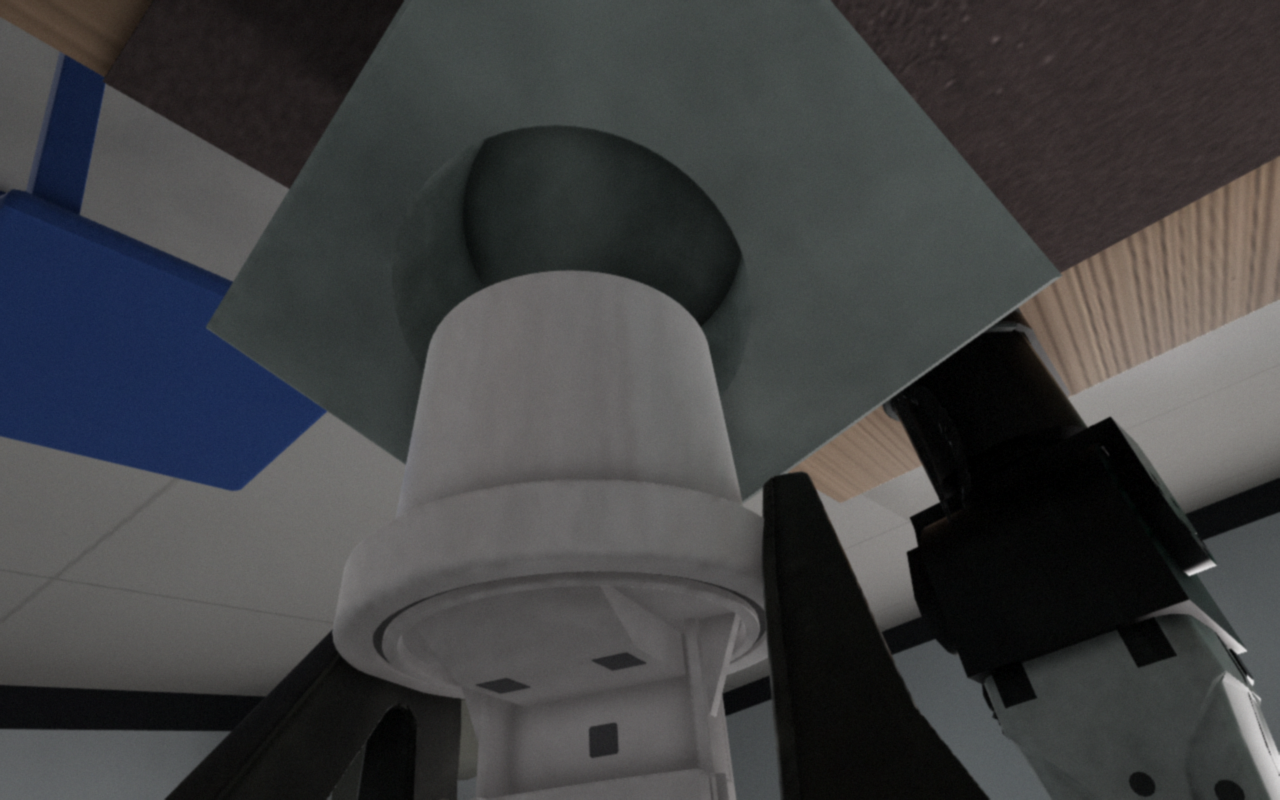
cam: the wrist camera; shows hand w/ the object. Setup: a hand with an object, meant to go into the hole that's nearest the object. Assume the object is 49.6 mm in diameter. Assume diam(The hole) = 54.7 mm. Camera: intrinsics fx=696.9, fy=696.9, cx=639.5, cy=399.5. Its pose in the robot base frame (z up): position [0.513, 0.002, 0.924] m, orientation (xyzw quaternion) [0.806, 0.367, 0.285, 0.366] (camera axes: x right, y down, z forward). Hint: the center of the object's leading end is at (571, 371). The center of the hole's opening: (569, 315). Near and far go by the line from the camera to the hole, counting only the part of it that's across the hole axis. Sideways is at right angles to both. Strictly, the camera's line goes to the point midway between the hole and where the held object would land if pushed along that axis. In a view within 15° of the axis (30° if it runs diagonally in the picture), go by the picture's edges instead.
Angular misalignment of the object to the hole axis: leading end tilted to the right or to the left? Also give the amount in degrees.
Left, 16°

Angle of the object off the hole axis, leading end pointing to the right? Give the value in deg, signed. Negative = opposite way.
-16

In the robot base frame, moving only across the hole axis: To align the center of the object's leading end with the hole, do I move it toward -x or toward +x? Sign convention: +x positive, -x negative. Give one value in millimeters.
-3.6

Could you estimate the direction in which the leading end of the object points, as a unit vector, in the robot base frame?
[0.08, 0.09, -0.99]

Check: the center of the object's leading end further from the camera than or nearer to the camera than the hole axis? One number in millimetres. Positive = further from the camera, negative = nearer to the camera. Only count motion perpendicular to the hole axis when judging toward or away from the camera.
2.5

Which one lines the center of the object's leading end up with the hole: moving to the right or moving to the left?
Left

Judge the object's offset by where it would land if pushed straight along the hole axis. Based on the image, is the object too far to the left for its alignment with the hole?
No

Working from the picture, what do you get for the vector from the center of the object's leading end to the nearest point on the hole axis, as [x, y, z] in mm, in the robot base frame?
[-3.6, 0.4, -1.9]

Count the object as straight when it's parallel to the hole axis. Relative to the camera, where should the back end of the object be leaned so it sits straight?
Toward the camera

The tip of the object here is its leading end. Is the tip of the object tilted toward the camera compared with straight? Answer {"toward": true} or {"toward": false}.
{"toward": true}
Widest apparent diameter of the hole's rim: 367 px
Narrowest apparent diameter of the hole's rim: 324 px
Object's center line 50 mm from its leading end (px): (577, 764)
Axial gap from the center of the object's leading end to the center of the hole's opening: 10.9 mm
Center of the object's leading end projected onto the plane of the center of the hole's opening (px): (583, 336)
